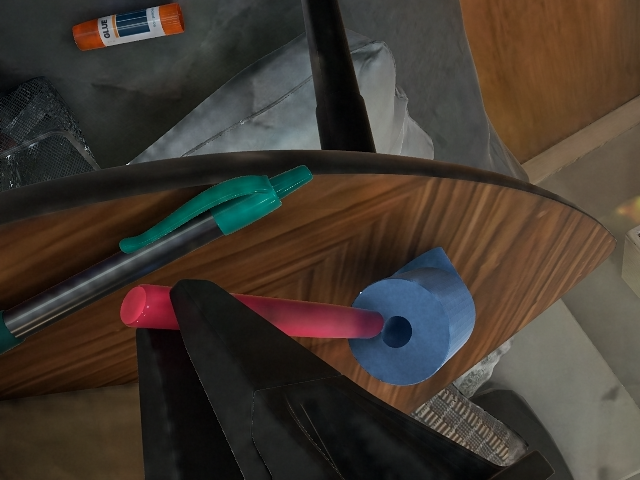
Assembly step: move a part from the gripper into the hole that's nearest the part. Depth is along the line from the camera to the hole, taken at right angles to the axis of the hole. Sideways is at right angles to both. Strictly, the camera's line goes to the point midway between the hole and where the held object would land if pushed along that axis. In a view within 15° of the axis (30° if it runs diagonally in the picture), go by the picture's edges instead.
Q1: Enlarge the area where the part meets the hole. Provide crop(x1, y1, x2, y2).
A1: crop(320, 260, 450, 390)
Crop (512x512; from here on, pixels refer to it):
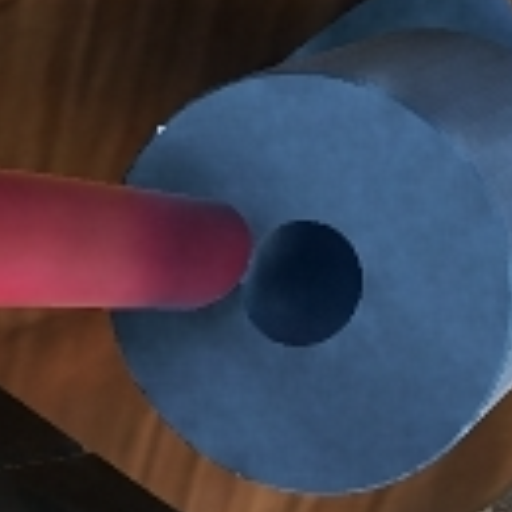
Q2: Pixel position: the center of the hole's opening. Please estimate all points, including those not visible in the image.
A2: (301, 283)
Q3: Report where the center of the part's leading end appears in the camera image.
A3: (218, 251)
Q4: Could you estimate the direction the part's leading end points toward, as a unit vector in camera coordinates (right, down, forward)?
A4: [0.60, 0.15, 0.79]
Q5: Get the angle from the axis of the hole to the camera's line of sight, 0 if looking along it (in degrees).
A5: 20°
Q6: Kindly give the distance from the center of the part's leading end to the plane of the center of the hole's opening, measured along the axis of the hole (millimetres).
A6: 1.7 mm
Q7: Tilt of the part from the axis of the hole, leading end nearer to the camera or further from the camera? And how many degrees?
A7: Nearer, 6°
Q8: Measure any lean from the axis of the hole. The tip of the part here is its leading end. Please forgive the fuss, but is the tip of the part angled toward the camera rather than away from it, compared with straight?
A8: Yes
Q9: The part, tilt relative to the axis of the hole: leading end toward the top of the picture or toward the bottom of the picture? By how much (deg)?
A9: Down, 16°
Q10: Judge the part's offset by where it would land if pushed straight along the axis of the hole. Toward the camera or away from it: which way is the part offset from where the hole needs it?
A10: Away
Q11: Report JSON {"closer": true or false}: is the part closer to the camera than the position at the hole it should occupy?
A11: {"closer": false}
